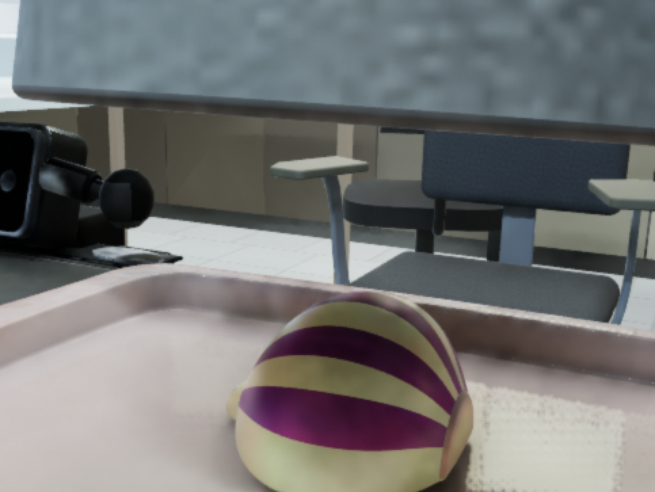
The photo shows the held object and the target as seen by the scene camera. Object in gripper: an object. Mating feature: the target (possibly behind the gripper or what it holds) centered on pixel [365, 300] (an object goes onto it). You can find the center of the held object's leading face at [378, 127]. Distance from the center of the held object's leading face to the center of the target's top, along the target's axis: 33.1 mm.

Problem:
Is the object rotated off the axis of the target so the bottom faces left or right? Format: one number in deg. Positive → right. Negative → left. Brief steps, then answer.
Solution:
Bottom at [378, 127]
10 mm back along its center line: [383, 71]
If it were straight, that would be at [380, 71]
The difference has a component of 2.4 px right
At about 5.62 px/mm, that's 2.4 / 5.62 = 0.4 mm
Its tail end leans asin(0.4 / 10) = 2° that way, so its bottom points left
=> -2
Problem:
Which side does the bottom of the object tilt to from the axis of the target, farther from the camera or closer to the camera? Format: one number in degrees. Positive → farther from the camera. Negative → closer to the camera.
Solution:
-5
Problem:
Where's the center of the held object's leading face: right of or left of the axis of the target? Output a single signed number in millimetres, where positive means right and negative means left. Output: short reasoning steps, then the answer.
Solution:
Bottom at [378, 127], target at [365, 300]
Gap along the axis ≈ 33.1 mm
Pushed straight on, it lands at [371, 302]
Its miss has a component of 6.8 px right
Scale that way ≈ 5.22 px/mm
Offset = 6.8 / 5.22 = 1.3 mm
=> +1.3
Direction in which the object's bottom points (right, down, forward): [-0.07, 0.98, 0.17]
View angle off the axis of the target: 73 degrees
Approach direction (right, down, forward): [-0.02, 0.97, 0.24]
